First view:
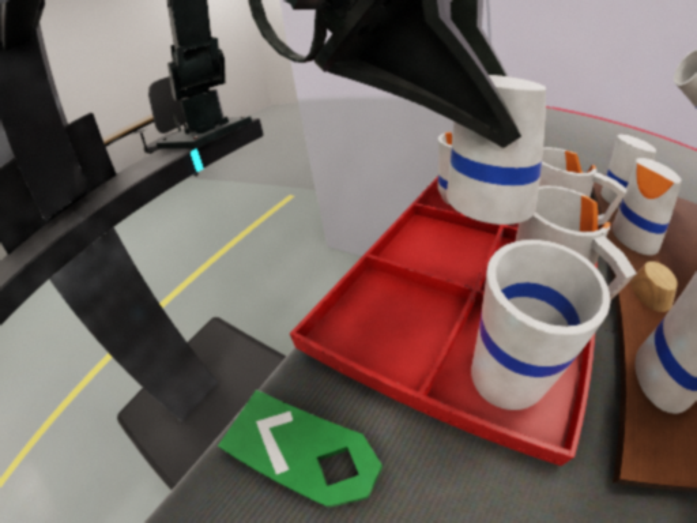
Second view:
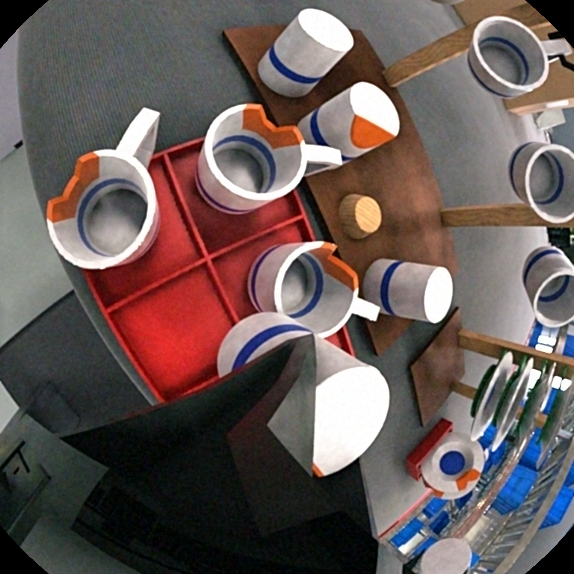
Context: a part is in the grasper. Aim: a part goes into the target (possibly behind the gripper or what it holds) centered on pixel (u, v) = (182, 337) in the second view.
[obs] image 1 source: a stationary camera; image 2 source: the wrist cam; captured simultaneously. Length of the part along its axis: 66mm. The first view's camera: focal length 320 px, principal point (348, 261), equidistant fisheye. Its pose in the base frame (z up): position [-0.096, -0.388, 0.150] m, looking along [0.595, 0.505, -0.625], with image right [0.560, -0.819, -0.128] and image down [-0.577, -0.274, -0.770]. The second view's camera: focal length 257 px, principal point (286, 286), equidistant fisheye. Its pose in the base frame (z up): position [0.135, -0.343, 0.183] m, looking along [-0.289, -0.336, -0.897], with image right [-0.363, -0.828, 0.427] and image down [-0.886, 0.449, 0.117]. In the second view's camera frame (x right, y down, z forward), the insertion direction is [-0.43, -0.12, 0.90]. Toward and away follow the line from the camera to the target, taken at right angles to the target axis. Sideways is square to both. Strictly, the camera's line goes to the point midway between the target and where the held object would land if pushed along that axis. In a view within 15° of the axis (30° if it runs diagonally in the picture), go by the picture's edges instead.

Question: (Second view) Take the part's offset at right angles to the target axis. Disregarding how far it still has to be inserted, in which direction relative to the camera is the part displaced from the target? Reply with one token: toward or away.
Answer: away
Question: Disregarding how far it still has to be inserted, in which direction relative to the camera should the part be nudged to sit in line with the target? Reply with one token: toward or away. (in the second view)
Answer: toward
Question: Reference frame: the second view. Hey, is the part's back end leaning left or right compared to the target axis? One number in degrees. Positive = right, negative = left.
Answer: 0.8
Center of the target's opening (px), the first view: (439, 238)
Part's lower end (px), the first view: (491, 199)
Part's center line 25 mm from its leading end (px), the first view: (496, 157)
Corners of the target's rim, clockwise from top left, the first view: (414, 204), (500, 225), (473, 287), (368, 253)
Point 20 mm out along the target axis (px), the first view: (440, 214)
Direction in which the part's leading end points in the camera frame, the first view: [0.12, 0.77, 0.63]
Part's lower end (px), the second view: (265, 359)
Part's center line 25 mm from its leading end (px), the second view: (286, 379)
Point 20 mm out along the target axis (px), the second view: (183, 347)
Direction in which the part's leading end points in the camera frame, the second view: [-0.44, -0.11, 0.89]
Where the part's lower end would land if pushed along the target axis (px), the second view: (240, 333)
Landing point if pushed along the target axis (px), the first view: (481, 267)
